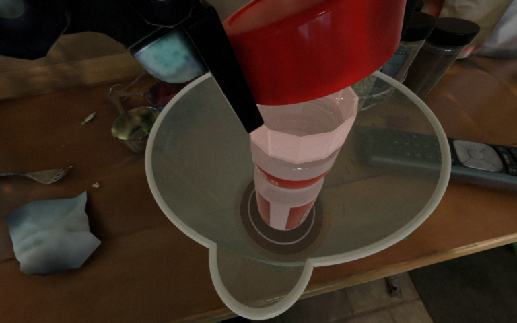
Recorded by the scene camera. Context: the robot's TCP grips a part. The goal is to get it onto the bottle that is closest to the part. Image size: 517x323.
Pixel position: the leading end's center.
(306, 59)
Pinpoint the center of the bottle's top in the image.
(299, 96)
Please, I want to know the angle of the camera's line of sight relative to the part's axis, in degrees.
68°
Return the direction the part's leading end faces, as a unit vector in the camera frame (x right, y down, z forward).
[0.36, 0.62, 0.70]
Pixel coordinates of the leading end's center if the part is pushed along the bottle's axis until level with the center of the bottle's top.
(300, 96)
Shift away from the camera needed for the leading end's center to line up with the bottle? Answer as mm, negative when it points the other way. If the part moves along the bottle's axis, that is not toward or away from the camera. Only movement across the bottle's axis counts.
0
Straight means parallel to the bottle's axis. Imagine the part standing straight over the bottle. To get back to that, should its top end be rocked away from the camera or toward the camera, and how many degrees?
Toward the camera, 3 degrees.
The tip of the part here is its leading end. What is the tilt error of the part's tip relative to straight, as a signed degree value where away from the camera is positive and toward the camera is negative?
-3°
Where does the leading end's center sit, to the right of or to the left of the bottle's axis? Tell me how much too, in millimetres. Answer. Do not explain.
0 mm
